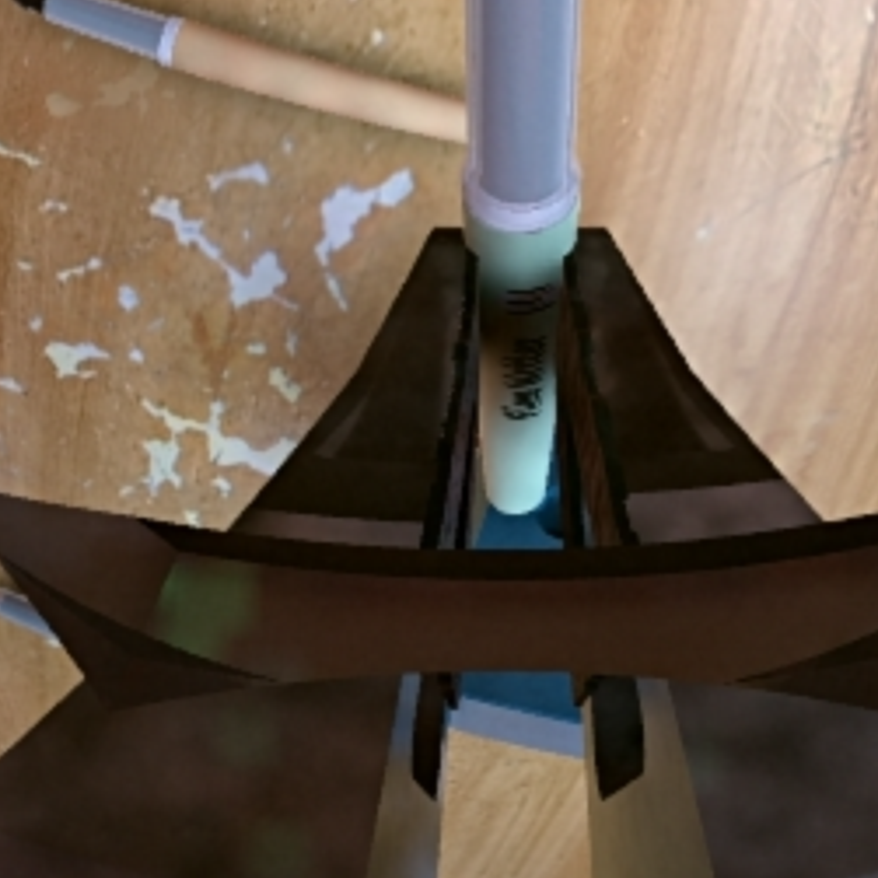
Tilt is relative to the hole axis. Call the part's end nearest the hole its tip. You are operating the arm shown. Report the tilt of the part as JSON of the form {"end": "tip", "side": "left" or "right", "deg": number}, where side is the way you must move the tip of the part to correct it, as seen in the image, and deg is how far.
{"end": "tip", "side": "left", "deg": 3.4}
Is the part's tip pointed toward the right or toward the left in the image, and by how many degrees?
Toward the right, 3.4°
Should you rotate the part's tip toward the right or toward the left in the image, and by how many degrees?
Toward the left, 3.4°
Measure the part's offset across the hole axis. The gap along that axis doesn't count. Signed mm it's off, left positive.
9.1 mm
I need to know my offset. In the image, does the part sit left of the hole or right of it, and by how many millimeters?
Left of it, 9.1 mm
